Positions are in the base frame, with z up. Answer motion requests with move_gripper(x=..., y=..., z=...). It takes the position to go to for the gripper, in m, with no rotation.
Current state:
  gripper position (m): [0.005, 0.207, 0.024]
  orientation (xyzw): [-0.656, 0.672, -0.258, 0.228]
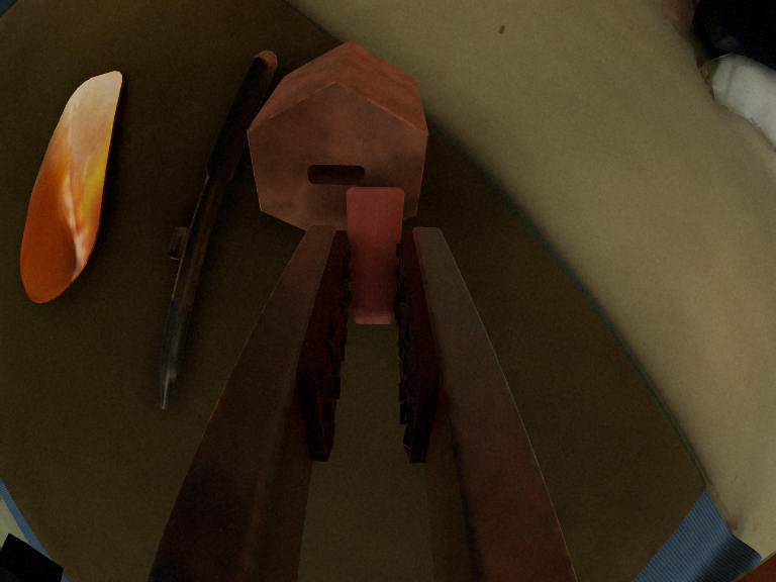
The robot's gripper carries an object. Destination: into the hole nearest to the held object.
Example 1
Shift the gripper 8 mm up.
move_gripper(x=0.005, y=0.207, z=0.032)
